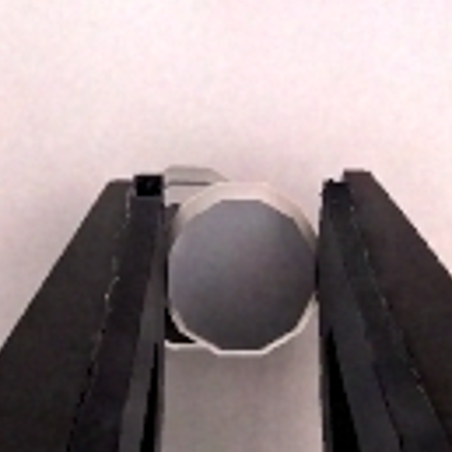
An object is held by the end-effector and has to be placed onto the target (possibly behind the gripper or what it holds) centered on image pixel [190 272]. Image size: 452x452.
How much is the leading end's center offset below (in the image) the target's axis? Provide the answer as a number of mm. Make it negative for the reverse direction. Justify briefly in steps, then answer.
Leading end at (240, 260), target at (190, 272)
Gap along the axis ≈ 2.9 mm
Pushed straight on, it lands at (239, 253)
Its miss has a component of 18.6 px toward the top of the picture
Scale that way ≈ 10.09 px/mm
Offset = 18.6 / 10.09 = 1.8 mm
=> -1.8
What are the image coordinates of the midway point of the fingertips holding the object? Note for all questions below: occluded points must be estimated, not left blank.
(241, 226)
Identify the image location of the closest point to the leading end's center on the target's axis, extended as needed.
(189, 280)
